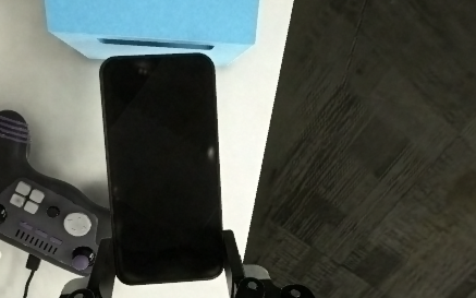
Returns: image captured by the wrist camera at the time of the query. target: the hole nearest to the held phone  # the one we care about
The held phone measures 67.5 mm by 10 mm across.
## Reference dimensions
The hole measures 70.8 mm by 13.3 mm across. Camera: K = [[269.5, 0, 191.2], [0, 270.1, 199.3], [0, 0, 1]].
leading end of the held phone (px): (157, 57)
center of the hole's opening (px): (156, 44)
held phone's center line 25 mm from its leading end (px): (159, 100)
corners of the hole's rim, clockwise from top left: (95, 38), (214, 45), (211, 50), (101, 43)
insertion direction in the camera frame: [0.04, -0.95, -0.31]
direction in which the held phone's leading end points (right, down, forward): [-0.06, -1.00, -0.08]
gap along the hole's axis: 9.0 mm
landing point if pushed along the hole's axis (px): (157, 39)
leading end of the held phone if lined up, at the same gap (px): (156, 60)

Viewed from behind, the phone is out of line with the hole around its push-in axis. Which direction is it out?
Counterclockwise

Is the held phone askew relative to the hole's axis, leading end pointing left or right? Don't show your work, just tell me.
left

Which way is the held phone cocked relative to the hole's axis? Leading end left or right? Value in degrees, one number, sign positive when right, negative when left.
-4

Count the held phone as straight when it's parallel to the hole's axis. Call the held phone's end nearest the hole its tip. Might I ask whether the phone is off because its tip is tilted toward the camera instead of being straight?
No

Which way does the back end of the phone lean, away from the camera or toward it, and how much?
Toward the camera, 14 degrees.

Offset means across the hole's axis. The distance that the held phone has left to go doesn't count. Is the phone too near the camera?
Yes

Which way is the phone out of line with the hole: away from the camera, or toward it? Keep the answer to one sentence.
It is out of line toward the camera.
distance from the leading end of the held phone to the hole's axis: 12.0 mm
